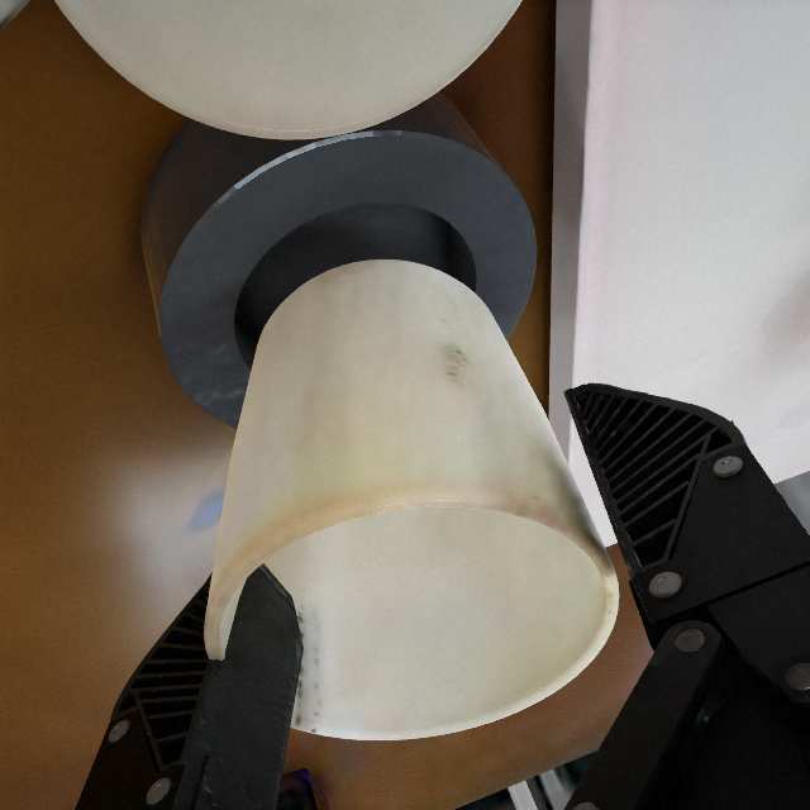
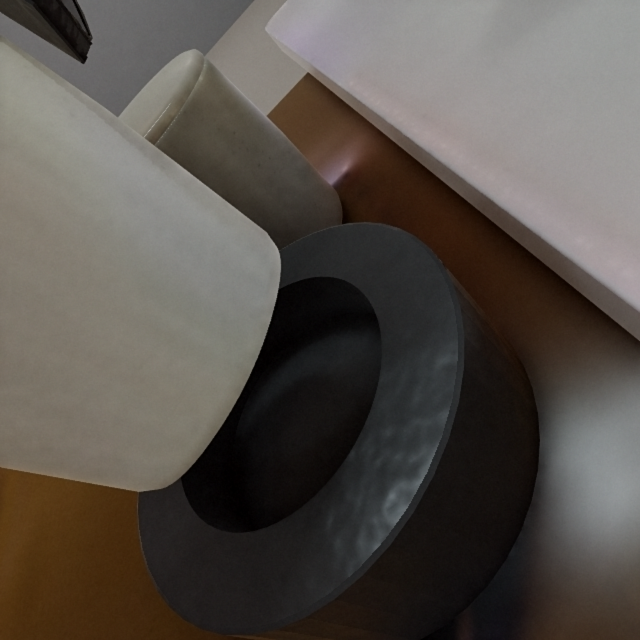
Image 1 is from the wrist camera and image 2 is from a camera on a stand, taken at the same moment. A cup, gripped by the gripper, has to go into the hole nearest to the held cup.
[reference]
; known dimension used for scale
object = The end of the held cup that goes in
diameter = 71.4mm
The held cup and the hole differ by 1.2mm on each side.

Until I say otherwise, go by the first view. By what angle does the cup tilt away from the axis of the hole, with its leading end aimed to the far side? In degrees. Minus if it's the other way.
10
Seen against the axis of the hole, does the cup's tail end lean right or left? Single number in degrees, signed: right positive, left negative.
-10
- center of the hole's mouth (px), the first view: (359, 311)
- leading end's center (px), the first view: (378, 357)
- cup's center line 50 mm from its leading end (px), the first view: (396, 488)
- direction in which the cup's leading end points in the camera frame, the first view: [-0.10, -0.65, 0.75]
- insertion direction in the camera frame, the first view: [-0.32, -0.70, 0.64]
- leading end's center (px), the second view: (212, 358)
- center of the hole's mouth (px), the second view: (268, 389)
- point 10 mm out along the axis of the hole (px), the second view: (242, 374)
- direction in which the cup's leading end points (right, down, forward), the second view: [0.79, 0.44, 0.42]
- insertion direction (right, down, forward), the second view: [0.63, 0.49, 0.60]
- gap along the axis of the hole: 20.0 mm
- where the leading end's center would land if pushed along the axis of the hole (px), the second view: (267, 391)
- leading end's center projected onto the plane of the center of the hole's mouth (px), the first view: (358, 312)
